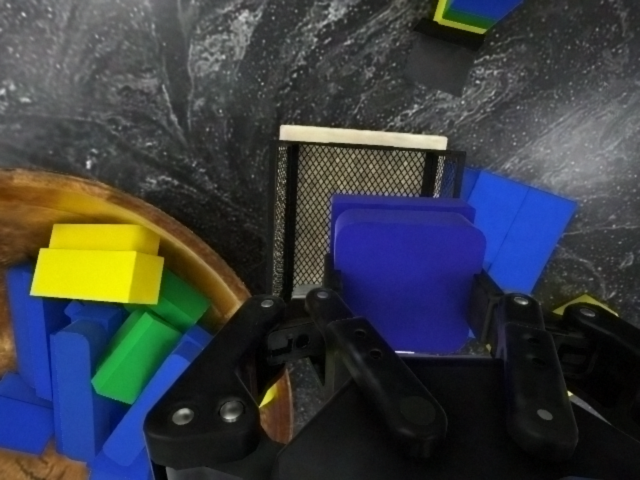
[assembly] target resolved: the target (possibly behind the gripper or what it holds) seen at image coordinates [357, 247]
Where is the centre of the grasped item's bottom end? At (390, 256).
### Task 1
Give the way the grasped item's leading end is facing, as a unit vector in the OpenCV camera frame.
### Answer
[0.03, -0.35, 0.94]
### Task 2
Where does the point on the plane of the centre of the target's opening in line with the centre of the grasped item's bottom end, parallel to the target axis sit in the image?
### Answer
(388, 250)
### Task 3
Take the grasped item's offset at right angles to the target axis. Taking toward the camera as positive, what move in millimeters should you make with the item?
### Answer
6 mm
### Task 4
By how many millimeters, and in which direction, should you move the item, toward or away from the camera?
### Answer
6 mm toward the camera
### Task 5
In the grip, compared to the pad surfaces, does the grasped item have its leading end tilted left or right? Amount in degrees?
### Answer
0°
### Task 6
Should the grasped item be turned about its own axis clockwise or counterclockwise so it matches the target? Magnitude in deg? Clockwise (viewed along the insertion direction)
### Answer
1° clockwise
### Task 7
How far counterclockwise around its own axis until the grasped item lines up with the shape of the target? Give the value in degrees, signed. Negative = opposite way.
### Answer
-1
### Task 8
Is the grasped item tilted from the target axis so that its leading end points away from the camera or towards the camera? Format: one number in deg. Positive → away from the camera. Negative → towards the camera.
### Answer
-6
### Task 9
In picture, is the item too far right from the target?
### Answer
Yes
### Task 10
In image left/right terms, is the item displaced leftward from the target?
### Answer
No
